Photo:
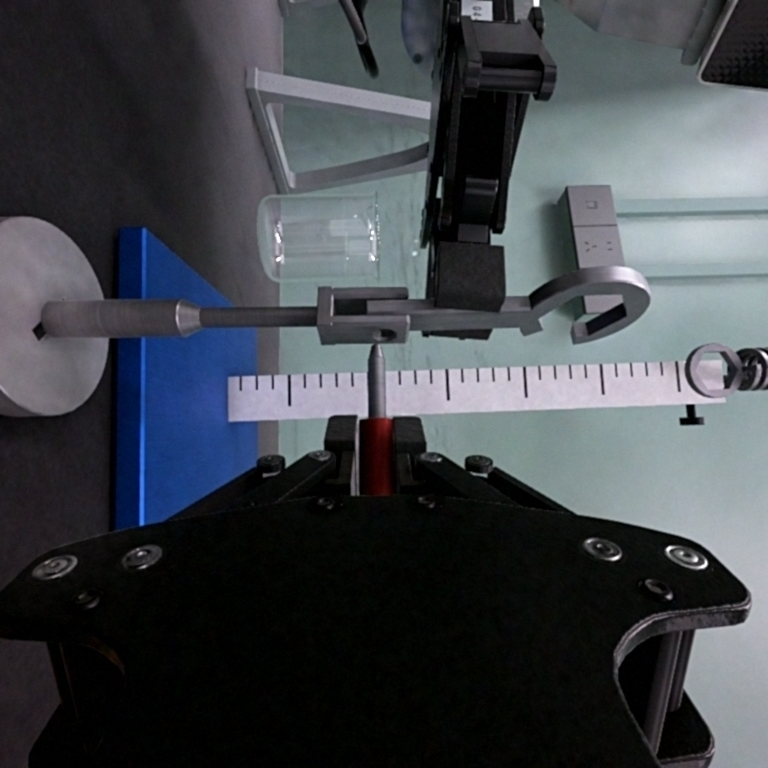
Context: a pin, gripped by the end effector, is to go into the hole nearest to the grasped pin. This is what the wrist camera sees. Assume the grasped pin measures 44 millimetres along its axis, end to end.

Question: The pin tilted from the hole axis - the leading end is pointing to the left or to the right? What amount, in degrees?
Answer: 0°
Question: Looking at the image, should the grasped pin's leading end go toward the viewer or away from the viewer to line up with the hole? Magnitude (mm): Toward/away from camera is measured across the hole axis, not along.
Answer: 0.1 mm away
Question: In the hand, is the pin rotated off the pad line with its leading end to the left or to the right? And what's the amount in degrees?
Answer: 0°
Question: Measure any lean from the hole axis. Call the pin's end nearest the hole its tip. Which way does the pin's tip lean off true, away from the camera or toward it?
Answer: Toward
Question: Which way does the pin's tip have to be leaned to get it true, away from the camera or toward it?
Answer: Away
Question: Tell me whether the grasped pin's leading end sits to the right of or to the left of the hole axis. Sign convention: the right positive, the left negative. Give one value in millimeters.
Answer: -2.5
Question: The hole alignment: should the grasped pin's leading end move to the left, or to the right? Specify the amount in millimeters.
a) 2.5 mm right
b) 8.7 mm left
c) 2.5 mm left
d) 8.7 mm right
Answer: a
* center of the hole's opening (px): (384, 334)
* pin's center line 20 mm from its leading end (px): (377, 414)
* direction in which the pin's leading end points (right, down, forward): [-0.02, -0.97, 0.24]
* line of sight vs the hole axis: 60°
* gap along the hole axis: 3.3 mm
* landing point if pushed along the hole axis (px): (376, 334)
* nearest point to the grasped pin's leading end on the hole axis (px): (385, 345)
